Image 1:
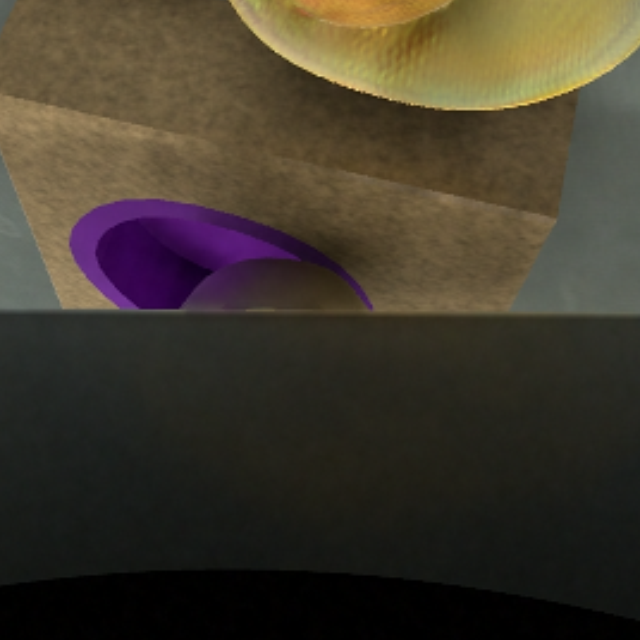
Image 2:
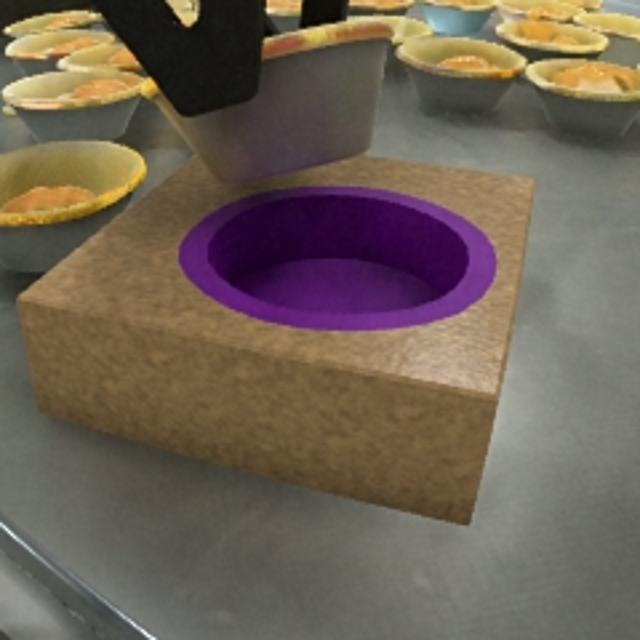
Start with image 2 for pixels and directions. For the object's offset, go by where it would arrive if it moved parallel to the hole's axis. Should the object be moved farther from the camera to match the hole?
No

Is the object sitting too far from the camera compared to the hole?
Yes

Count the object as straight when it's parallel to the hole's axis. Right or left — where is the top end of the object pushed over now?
It is pushed over to the left.

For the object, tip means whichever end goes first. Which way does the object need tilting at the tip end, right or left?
Left

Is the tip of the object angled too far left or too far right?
Too far right

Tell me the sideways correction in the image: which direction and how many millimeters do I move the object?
Right, 8.4 mm

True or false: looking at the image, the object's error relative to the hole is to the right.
False

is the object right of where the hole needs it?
no

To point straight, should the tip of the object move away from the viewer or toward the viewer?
away

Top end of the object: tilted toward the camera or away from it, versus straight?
Away

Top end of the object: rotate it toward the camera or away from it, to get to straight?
Toward
